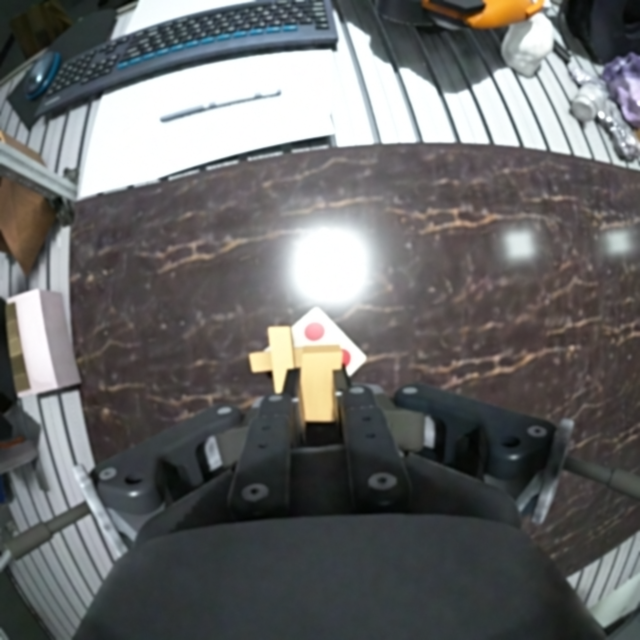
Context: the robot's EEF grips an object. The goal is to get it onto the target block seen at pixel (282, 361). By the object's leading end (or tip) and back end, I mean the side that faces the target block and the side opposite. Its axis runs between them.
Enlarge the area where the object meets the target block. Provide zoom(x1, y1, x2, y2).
zoom(240, 310, 400, 470)
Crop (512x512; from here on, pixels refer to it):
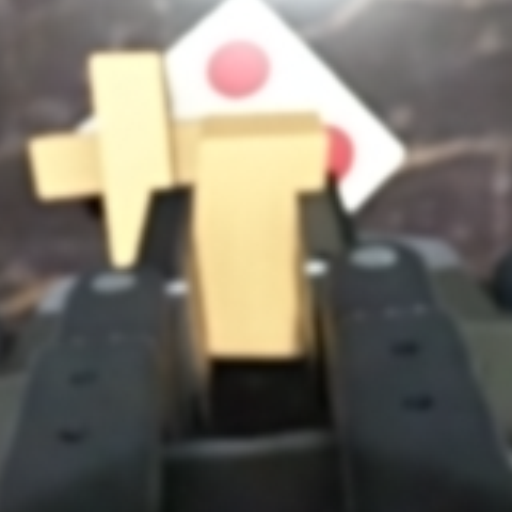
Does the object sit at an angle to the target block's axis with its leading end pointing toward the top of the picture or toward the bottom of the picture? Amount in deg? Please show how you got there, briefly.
Leading end at [255, 212]
10 mm back along its center line: [255, 238]
If it were straight, that would be at [254, 222]
The difference has a component of 15.6 px toward the bottom of the picture
At about 6.57 px/mm, that's 15.6 / 6.57 = 2.4 mm
Its back end leans asin(2.4 / 10) = 14° that way, so its leading end points toward the top of the picture
So: Up, 14 degrees
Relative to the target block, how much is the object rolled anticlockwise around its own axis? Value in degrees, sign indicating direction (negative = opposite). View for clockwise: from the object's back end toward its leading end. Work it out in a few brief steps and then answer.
Across its leading end, its midline runs from [198, 208] to [311, 216]
Matched to the target block, that would run from [199, 217] to [311, 206]
So it's rolled about 10° clockwise
So: -10
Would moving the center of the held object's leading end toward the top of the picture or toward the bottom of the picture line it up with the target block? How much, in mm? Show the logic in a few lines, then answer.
Leading end at [255, 212], target block at [136, 163]
Gap along the axis ≈ 31.1 mm
Pushed straight on, it lands at [256, 187]
Its miss has a component of 23.0 px toward the bottom of the picture
Scale that way ≈ 5.26 px/mm
Offset = 23.0 / 5.26 = 4.4 mm
So: Up, 4.4 mm
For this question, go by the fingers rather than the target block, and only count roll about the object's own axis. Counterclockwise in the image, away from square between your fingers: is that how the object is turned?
No
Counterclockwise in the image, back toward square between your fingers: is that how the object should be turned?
Yes
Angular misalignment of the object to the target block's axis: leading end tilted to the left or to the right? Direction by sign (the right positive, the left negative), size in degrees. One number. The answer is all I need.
0
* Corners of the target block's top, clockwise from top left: [90, 57], [158, 50], [182, 268], [114, 274]
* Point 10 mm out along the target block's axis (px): [129, 169]
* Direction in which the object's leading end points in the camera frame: [0.00, -0.22, 0.98]
